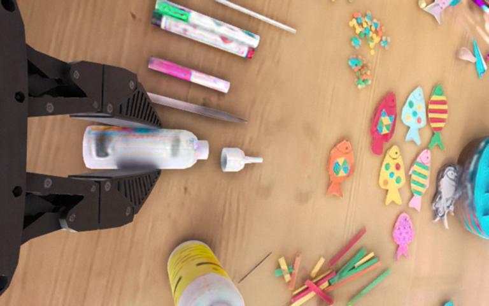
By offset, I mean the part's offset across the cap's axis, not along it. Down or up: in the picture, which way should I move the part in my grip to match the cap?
down
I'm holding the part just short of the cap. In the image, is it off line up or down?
up
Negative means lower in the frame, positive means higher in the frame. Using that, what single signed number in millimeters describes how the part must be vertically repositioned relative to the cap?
-8 mm
